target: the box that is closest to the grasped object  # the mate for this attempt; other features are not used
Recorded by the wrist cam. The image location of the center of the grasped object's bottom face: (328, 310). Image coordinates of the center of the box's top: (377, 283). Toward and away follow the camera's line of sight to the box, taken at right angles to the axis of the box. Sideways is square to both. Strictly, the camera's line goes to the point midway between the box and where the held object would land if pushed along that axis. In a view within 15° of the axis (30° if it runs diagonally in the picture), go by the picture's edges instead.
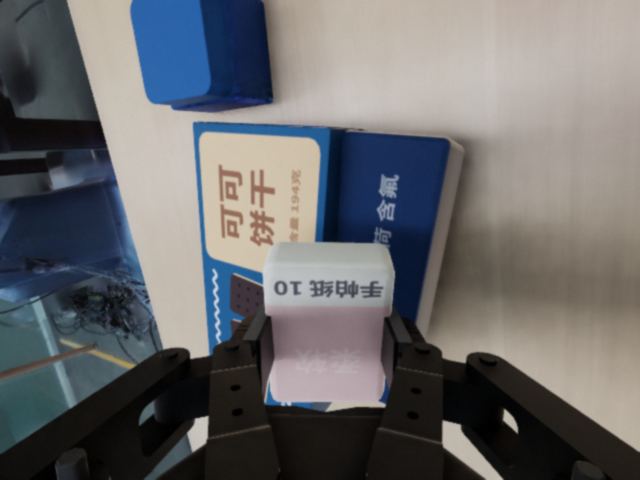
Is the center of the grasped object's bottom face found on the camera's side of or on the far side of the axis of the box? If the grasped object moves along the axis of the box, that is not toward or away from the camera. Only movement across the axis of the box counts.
far side

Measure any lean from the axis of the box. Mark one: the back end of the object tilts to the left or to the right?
right

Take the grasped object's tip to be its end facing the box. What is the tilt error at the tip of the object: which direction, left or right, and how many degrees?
Left, 26°

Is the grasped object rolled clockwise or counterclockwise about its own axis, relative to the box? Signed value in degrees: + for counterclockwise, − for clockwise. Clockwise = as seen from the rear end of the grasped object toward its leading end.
0

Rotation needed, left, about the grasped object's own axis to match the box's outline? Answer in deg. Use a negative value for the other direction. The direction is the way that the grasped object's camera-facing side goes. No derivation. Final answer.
0
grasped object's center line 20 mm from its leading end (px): (328, 338)
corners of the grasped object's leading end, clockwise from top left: (271, 240), (389, 242), (376, 368), (278, 366)
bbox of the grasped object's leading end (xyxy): [271, 240, 389, 368]
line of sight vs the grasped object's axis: 36 deg
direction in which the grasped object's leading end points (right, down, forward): [0.02, -0.42, 0.91]
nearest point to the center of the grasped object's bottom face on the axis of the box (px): (348, 315)
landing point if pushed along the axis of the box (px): (360, 280)
